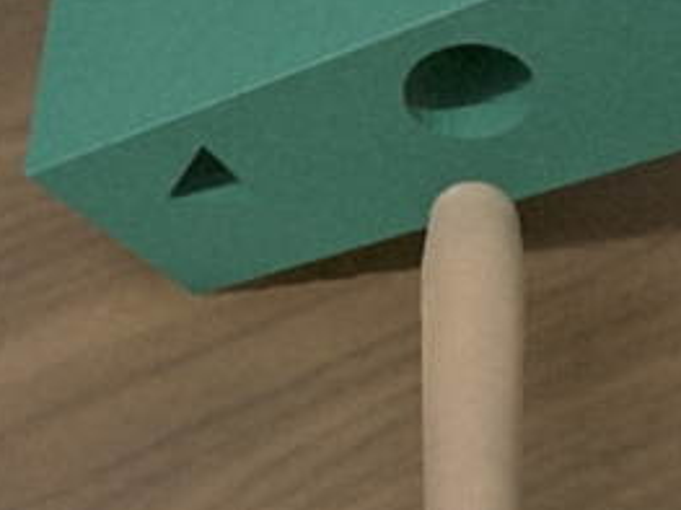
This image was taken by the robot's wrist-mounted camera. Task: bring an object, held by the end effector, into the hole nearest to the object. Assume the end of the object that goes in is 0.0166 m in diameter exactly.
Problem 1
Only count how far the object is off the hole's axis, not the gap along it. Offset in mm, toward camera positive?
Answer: -4 mm
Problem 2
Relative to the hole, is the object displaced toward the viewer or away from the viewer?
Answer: Away from the viewer
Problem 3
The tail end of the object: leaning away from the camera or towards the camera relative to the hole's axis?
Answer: towards
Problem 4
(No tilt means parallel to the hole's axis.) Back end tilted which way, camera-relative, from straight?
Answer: Toward the camera.
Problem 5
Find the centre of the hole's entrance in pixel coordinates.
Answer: [470, 94]
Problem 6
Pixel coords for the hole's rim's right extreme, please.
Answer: [537, 92]
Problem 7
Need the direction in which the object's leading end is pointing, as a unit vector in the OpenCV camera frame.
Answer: [0.00, -0.91, 0.40]
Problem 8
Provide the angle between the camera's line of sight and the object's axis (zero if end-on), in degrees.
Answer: 51 degrees
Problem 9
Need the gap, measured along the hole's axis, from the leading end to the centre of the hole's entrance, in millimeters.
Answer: 19 mm
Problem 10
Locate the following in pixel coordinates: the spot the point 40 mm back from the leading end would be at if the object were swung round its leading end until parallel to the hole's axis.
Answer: [479, 422]
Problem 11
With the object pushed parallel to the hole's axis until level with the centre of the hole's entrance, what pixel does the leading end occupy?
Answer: [471, 110]
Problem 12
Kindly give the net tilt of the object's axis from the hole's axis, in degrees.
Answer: 3 degrees
